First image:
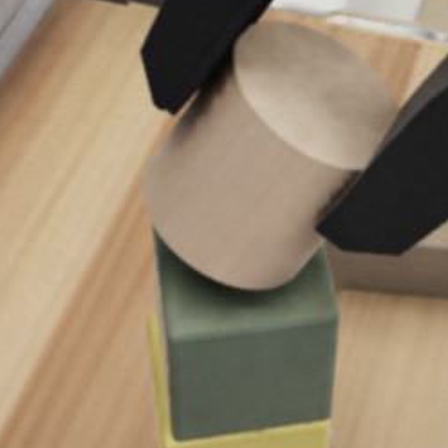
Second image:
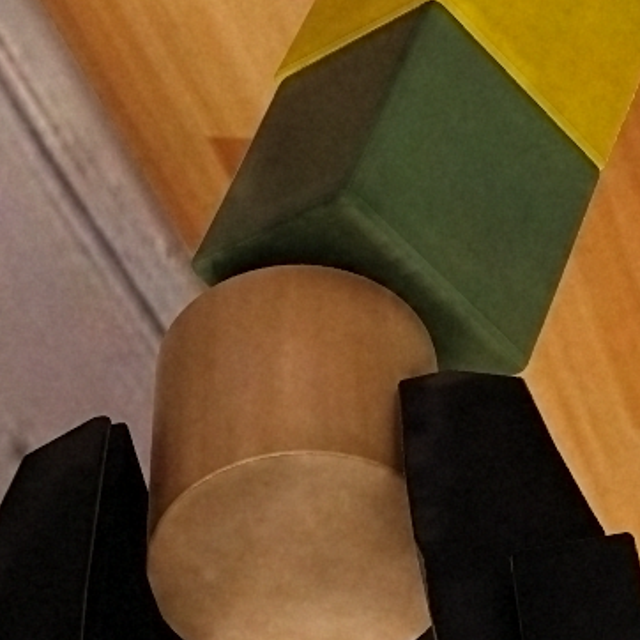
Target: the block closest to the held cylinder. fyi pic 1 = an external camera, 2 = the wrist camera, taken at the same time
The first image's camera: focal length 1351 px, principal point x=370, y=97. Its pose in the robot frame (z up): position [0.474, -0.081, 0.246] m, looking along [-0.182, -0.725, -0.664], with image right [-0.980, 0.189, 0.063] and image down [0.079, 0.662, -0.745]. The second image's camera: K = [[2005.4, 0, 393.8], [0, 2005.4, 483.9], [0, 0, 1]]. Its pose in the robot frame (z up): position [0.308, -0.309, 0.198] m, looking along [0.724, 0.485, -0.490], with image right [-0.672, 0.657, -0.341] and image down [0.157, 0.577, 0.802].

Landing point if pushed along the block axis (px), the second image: x=325, y=317
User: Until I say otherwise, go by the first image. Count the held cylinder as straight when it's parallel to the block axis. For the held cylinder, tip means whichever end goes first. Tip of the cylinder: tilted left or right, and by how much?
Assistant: Left by 29°
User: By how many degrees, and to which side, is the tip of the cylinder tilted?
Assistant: 29° to the left
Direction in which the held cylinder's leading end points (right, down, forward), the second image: [-0.06, -0.66, 0.75]
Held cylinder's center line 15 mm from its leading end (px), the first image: x=274, y=152
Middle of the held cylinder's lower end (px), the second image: x=296, y=377
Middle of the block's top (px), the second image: x=351, y=322
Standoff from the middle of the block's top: 8.0 mm
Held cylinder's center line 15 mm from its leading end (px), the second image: x=300, y=475
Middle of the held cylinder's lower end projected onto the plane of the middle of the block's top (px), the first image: x=226, y=248
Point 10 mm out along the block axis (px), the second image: x=316, y=398
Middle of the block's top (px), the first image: x=242, y=255
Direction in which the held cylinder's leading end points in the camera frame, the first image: [-0.53, 0.65, 0.54]
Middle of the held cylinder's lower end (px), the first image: x=226, y=213
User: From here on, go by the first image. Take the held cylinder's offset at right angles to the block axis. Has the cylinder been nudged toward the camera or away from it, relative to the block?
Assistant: Away from it
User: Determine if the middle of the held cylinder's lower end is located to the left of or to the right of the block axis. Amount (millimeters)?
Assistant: 2.6 mm left
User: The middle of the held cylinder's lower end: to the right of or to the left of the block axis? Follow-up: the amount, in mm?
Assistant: 2.6 mm left
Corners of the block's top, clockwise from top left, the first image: x=150, y=200, x=310, y=183, x=342, y=315, x=166, y=336
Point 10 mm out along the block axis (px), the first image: x=243, y=211
